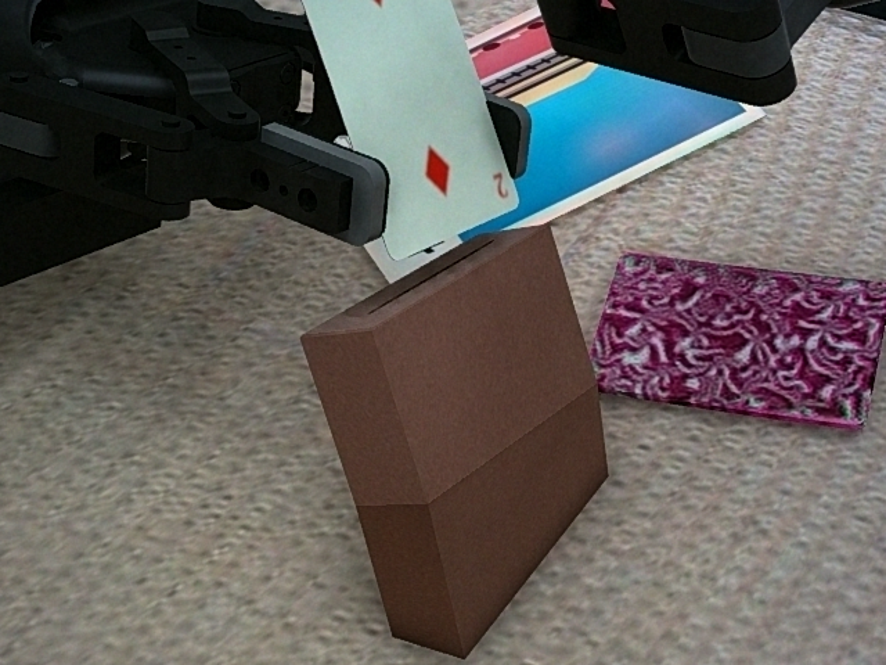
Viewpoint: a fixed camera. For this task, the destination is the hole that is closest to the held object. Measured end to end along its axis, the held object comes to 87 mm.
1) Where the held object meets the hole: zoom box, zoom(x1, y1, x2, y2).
zoom(240, 0, 710, 470)
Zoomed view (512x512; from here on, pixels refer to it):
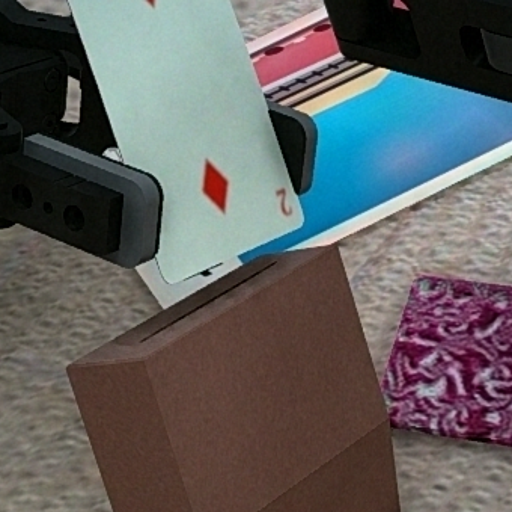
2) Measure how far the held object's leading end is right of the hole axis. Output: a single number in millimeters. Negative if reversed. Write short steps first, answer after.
Leading end at (238, 254), hole at (210, 300)
Gap along the axis ≈ 11.0 mm
Pushed straight in, it lands at (252, 297)
Its miss has a component of 40.7 px right
Scale that way ≈ 4.07 px/mm
Offset = 40.7 / 4.07 = 10.0 mm
Final answer: 10.0
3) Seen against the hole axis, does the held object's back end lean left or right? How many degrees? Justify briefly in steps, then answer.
Leading end at (238, 254)
50 mm back along its center line: (170, 58)
If it were straight, that would be at (177, 56)
The difference has a component of 7.0 px left
At about 4.19 px/mm, that's 7.0 / 4.19 = 1.7 mm
Its back end leans asin(1.7 / 50) = 2° that way, so its leading end points right
Final answer: left, 2°
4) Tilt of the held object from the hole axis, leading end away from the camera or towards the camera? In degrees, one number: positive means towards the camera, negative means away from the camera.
7
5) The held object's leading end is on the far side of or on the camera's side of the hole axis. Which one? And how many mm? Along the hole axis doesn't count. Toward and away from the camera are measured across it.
camera's side, 10.6 mm
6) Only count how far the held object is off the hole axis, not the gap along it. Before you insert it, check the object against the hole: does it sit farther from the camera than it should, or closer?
Closer
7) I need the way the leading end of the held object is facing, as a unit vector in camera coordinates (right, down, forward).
[0.33, 0.94, 0.11]
